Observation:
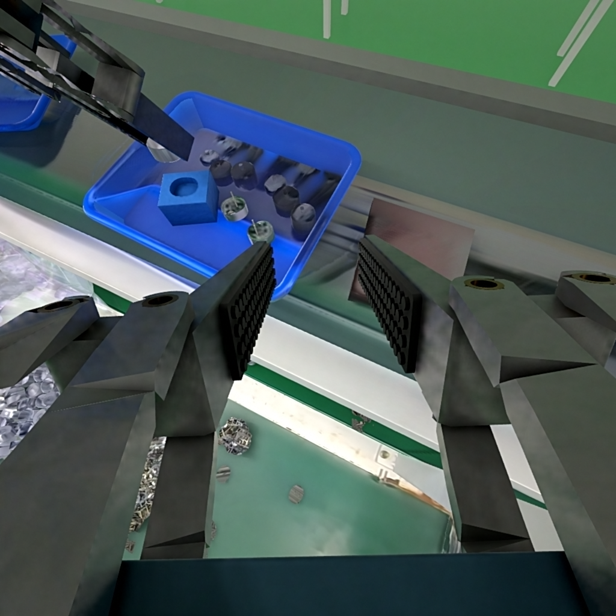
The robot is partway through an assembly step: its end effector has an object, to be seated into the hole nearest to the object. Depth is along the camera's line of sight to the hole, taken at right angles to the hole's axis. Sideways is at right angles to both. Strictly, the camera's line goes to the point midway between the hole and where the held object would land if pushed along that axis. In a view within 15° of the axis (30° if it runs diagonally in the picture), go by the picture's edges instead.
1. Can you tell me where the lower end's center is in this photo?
(170, 153)
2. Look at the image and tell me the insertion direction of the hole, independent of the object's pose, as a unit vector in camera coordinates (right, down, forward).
[0.05, 0.37, 0.93]
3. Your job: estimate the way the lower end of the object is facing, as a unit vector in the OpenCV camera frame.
[0.07, 0.38, 0.92]
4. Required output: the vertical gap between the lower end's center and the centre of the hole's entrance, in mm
37.7 mm
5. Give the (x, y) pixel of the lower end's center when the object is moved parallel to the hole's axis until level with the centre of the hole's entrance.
(187, 184)
